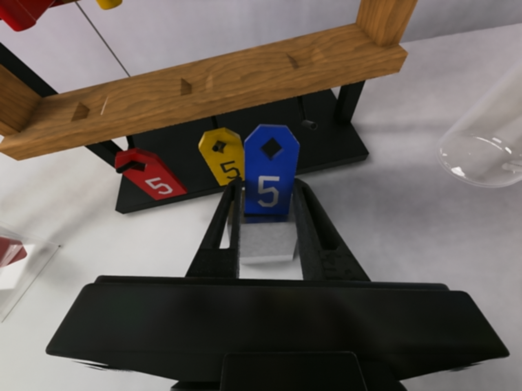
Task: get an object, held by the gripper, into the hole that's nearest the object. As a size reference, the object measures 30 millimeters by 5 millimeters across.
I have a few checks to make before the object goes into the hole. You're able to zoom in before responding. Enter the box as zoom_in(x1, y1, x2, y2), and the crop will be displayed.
zoom_in(180, 90, 320, 230)
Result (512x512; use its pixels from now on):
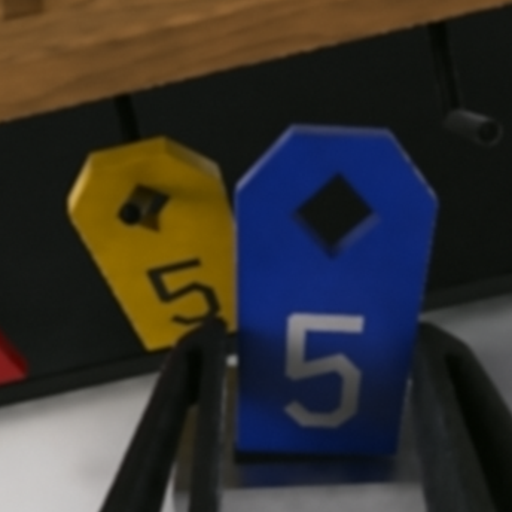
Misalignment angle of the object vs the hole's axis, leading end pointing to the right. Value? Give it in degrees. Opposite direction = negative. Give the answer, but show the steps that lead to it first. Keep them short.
Leading end at [316, 445]
50 mm back along its center line: [336, 186]
If it were straight, that would be at [330, 199]
The difference has a component of 5.9 px to the right
At about 6.81 px/mm, that's 5.9 / 6.81 = 0.9 mm
Its tail end leans asin(0.9 / 50) = 1° that way, so its leading end points to the left
Answer: -1
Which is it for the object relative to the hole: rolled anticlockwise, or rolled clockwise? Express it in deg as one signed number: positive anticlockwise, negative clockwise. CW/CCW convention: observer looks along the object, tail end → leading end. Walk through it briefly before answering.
Across its leading end, its midline runs from [237, 442] to [395, 448]
Matched to the hole, that would run from [237, 446] to [394, 444]
So it's rolled about 5° clockwise
Answer: -5
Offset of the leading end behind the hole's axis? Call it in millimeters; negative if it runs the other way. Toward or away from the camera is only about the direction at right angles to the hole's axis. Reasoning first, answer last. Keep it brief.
Leading end at [316, 445], hole at [313, 450]
Gap along the axis ≈ 0.8 mm
Pushed straight in, it lands at [316, 448]
Its miss has a component of 1.4 px away from the viewer
Scale that way ≈ 3.75 px/mm
Offset = 1.4 / 3.75 = 0.4 mm
Answer: 0.4
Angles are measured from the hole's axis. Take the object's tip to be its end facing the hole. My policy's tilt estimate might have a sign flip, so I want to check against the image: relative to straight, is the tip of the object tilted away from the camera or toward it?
The tip is tilted toward the camera.
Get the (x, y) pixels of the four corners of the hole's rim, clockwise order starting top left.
[231, 441], [391, 435], [397, 458], [231, 465]
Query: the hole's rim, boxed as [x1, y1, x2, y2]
[231, 435, 397, 465]
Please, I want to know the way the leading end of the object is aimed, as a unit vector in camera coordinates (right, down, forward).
[-0.04, 0.83, 0.56]
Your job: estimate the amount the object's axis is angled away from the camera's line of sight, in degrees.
51°
